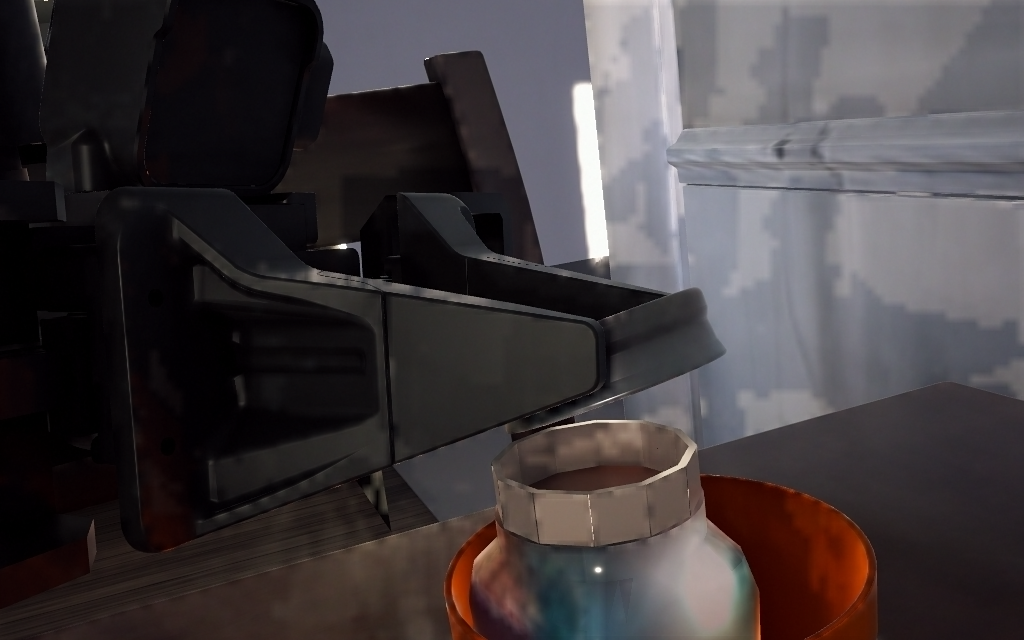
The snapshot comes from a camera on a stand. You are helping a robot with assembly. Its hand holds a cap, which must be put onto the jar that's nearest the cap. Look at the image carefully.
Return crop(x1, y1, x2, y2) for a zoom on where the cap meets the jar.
crop(420, 150, 810, 540)
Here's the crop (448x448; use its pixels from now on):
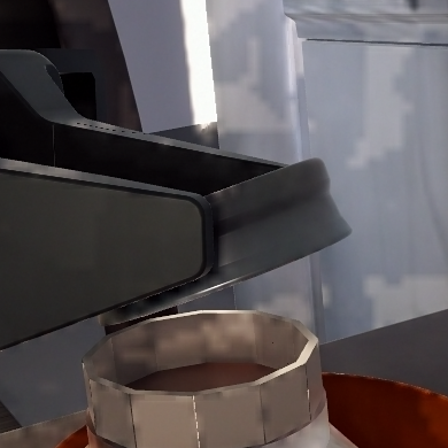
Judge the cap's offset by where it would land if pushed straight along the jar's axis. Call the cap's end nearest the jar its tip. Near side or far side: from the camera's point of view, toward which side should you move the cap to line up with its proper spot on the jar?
Near side
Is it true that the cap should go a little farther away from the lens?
No
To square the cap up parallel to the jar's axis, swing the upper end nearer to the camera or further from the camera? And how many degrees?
Nearer, 14 degrees
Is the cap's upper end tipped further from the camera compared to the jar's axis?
Yes
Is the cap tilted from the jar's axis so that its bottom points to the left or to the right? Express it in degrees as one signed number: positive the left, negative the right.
-14
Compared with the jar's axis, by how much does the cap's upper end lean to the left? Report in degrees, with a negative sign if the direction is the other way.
14
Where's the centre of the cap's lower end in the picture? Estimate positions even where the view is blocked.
(225, 279)
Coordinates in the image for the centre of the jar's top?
(198, 348)
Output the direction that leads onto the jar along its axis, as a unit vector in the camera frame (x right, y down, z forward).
[0.13, 0.97, 0.21]
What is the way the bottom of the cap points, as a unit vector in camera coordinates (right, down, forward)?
[0.35, 0.93, -0.05]
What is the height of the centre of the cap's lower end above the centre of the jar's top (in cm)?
0.81 cm
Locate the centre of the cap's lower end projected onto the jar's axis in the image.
(192, 298)
